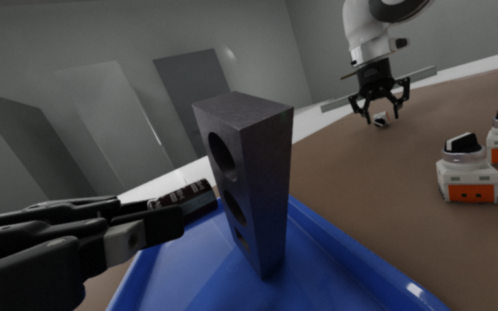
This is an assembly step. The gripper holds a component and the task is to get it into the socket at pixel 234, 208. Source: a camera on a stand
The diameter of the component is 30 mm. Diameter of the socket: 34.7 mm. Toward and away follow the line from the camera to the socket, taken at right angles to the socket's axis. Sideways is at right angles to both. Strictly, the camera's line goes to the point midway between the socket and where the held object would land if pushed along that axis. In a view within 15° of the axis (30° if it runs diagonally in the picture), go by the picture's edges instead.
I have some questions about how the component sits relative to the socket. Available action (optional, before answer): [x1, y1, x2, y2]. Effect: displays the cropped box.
[130, 140, 260, 270]
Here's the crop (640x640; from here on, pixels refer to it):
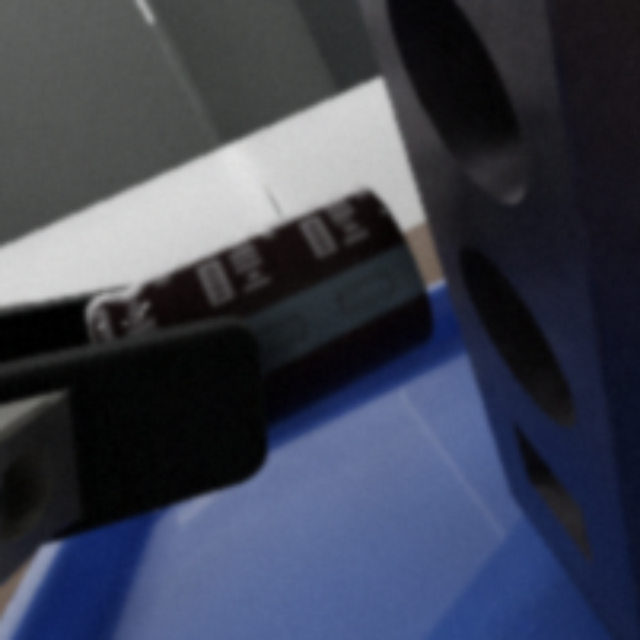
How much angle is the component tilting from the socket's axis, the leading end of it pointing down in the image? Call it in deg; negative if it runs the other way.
4
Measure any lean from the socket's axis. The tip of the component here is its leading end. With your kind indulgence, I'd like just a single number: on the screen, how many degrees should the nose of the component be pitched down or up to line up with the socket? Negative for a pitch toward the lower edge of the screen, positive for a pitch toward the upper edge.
+4°
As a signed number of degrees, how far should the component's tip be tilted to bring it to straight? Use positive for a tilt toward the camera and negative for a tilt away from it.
+3°
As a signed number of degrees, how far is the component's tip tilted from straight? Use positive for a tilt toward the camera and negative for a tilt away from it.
-3°
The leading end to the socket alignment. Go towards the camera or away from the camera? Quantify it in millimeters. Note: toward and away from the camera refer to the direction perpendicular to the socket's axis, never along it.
Can't tell exactly from this view: somewhere between 10.0 mm towards and 0.0 mm. A closer look or another angle would help.
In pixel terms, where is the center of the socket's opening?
x=513, y=335
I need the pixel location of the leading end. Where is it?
x=397, y=261
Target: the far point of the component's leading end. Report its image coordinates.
x=385, y=275
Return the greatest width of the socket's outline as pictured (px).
211
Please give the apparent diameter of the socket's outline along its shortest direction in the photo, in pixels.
48
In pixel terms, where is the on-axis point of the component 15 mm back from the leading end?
x=313, y=302
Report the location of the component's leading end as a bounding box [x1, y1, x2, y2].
[360, 182, 437, 341]
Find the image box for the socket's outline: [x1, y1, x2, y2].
[459, 245, 575, 427]
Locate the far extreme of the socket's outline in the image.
x=492, y=341
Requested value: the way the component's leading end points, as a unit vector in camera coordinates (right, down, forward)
[0.81, -0.34, 0.48]
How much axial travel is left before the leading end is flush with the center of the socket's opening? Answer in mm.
9.7 mm
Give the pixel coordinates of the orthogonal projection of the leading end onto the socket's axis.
x=464, y=369
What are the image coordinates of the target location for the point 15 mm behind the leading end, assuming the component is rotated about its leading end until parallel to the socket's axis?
x=316, y=309
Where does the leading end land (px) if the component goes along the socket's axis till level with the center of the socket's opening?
x=445, y=233
